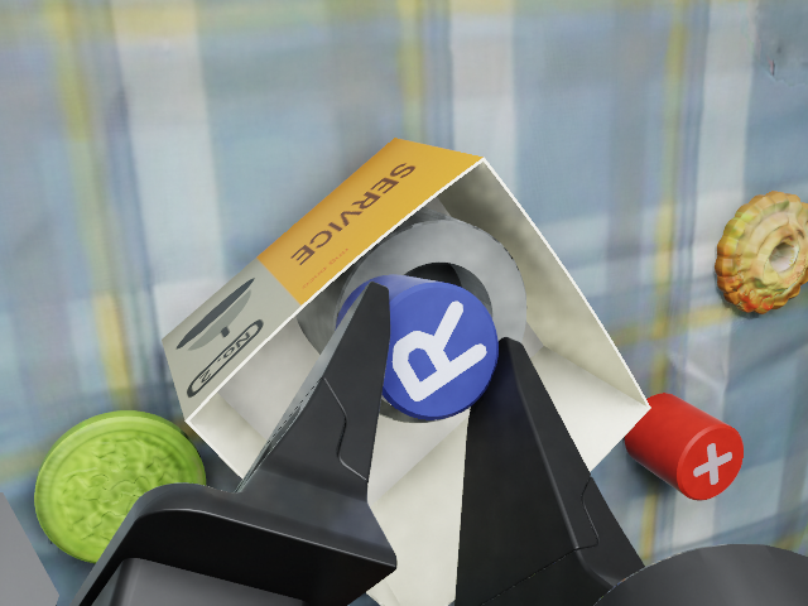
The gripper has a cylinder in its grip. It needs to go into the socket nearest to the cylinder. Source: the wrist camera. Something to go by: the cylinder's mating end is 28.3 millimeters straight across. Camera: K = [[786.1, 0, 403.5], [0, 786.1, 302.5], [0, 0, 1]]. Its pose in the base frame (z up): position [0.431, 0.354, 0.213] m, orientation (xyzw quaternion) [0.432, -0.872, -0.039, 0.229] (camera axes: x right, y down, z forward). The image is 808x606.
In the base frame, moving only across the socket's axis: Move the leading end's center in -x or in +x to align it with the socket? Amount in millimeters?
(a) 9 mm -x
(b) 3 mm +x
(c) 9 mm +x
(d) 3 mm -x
a
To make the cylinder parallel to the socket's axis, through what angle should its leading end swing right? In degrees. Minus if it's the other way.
-2
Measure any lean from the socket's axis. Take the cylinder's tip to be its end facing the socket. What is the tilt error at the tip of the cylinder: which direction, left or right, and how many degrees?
Right, 2°
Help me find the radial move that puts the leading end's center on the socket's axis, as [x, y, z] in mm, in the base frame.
[-8.7, -10.5, 0.0]
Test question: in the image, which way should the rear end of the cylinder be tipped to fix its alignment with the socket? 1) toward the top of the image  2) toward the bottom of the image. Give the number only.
2
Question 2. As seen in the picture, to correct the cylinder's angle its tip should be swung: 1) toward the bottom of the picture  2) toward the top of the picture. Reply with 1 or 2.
2
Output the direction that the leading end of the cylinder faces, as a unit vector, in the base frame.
[-0.17, 0.06, -0.98]
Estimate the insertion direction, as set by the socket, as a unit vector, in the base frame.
[0.00, 0.00, -1.00]
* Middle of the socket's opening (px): [435, 325]
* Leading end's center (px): [391, 333]
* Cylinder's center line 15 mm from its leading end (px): [413, 343]
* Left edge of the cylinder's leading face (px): [333, 340]
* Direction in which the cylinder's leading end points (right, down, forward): [-0.32, -0.10, 0.94]
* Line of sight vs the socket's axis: 30 deg
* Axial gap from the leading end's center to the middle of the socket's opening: 6 mm
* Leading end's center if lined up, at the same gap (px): [444, 332]
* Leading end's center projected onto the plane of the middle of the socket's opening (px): [383, 326]
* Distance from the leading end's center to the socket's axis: 14 mm
